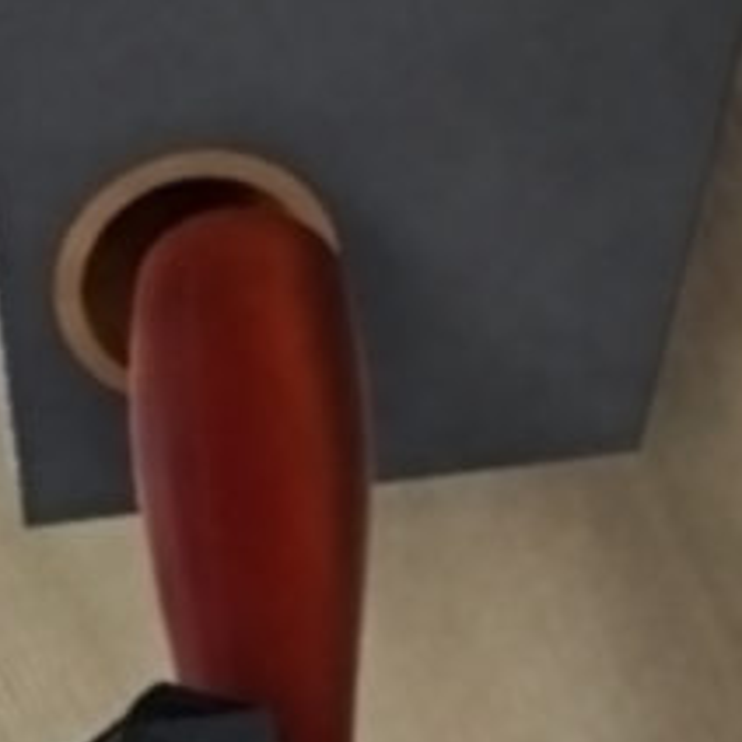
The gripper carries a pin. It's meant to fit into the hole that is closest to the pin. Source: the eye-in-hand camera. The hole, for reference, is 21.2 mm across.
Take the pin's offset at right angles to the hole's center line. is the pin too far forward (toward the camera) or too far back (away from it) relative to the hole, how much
too far forward, 3 mm
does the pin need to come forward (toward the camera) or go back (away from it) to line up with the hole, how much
back, 3 mm
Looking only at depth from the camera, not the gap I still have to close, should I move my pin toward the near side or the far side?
Toward the far side.
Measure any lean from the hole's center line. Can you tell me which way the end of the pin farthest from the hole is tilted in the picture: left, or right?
Left
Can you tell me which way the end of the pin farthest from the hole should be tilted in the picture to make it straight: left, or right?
Right
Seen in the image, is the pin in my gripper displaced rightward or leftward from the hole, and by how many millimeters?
Rightward, 3 mm
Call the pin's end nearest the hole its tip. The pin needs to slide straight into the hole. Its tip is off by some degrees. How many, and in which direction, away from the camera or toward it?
5 degrees, toward the camera.
